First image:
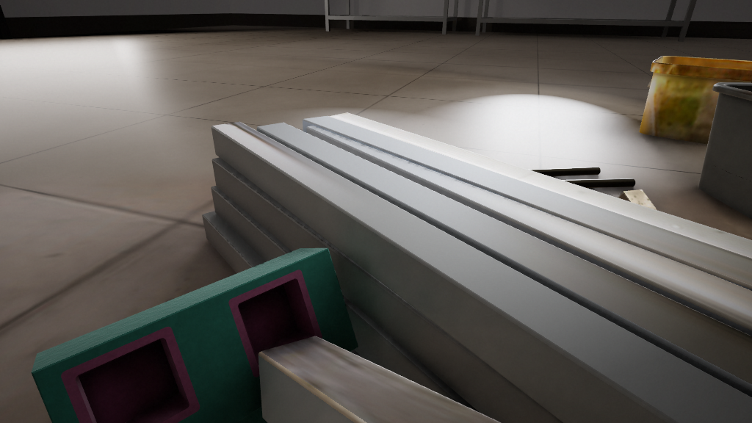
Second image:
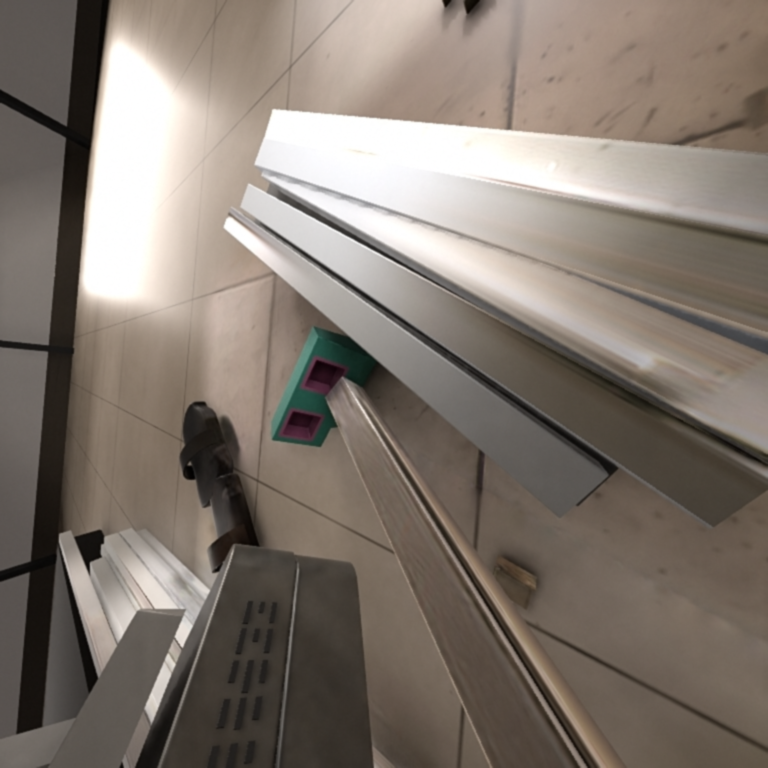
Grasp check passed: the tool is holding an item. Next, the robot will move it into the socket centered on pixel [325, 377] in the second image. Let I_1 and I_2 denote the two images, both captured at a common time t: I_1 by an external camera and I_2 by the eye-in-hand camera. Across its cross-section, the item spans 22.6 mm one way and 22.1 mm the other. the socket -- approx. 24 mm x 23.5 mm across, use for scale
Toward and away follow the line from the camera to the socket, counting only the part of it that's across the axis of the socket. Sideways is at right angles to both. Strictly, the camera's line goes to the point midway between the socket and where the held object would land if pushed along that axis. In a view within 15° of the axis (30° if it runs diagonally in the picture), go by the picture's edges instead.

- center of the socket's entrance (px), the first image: [278, 321]
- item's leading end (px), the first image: [291, 375]
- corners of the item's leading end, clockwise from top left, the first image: [257, 352], [317, 335], [321, 397], [262, 419]
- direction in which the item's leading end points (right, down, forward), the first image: [-0.61, 0.01, 0.79]
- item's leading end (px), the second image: [344, 393]
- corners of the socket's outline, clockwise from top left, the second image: [316, 359], [345, 369], [332, 394], [304, 386]
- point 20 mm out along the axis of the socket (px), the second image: [330, 390]
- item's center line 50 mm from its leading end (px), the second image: [368, 434]
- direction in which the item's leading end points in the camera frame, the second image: [-0.42, -0.50, 0.76]
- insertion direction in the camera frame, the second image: [-0.38, -0.48, 0.79]
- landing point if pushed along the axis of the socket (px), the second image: [342, 388]
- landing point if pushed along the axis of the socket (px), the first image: [281, 370]
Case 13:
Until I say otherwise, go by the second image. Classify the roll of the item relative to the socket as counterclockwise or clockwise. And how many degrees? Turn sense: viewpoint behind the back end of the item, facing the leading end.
clockwise, 13°
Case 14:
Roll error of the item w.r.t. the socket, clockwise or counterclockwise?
clockwise
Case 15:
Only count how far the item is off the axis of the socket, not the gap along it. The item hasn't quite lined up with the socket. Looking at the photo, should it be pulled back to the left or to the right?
It should be pulled back to the left.
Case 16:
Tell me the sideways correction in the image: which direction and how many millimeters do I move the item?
Left, 9 mm
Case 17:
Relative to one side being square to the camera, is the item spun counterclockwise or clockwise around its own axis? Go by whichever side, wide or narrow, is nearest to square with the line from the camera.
counterclockwise
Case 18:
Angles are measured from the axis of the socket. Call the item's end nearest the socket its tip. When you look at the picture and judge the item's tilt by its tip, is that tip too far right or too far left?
The tip is too far left.
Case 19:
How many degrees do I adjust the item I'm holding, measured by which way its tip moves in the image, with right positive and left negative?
2°
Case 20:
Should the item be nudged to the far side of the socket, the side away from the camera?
No
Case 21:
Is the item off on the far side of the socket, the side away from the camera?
Yes
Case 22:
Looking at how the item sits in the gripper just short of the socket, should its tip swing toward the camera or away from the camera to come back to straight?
Its tip should swing 3° away from the camera.
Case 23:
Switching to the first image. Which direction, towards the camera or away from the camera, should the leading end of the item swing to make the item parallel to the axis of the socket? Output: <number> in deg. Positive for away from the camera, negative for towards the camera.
+2
